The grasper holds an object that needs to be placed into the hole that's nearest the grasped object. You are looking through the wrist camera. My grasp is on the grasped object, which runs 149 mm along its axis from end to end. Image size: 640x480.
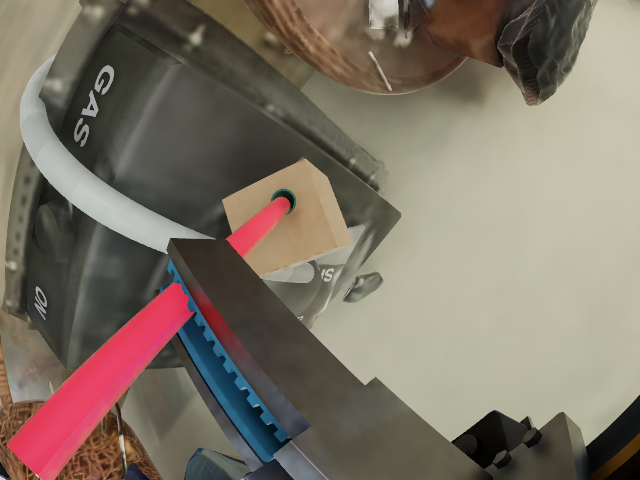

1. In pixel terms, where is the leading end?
(281, 205)
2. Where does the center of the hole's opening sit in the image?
(283, 201)
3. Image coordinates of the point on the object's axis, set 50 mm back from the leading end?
(250, 233)
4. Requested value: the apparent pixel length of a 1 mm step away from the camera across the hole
1.7
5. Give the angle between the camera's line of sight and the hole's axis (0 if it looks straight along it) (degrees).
23 degrees
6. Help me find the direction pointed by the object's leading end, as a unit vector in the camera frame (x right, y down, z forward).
[0.12, -0.32, 0.94]
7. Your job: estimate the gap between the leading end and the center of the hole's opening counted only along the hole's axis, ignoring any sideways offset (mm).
4.1 mm
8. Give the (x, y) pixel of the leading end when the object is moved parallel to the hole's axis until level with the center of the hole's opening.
(284, 206)
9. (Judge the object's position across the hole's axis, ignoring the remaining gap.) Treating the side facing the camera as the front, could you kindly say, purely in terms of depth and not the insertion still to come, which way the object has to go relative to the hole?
Toward the back
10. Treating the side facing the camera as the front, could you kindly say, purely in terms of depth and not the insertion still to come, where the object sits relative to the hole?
In front of it
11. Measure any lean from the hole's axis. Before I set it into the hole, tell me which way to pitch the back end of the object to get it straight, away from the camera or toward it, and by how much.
Away from the camera by 13°
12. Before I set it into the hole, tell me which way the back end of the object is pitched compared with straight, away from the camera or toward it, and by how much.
Toward the camera by 13°
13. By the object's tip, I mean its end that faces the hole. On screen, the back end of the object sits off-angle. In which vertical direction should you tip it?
Up
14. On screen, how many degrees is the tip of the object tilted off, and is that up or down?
15°, up
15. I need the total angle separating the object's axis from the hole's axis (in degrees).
20 degrees
